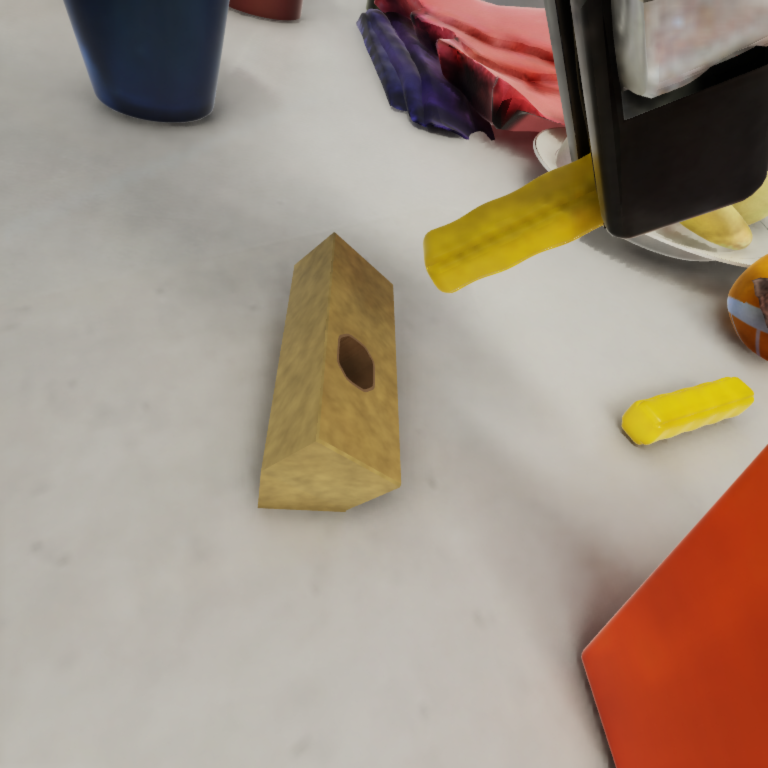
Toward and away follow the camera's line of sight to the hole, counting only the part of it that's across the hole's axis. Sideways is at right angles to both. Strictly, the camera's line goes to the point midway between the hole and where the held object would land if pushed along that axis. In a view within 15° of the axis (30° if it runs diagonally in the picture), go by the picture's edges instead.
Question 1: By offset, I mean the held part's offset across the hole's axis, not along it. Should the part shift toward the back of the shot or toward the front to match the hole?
Toward the back

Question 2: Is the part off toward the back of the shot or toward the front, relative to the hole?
Toward the front

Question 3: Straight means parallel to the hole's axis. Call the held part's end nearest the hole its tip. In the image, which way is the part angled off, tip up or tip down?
Tip up

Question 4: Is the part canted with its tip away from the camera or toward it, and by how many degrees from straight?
Tip toward the camera, 6°

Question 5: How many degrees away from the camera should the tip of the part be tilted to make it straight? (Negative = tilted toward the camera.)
6°

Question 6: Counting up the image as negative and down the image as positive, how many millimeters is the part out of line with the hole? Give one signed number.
-8.3 mm

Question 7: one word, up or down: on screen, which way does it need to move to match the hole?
down
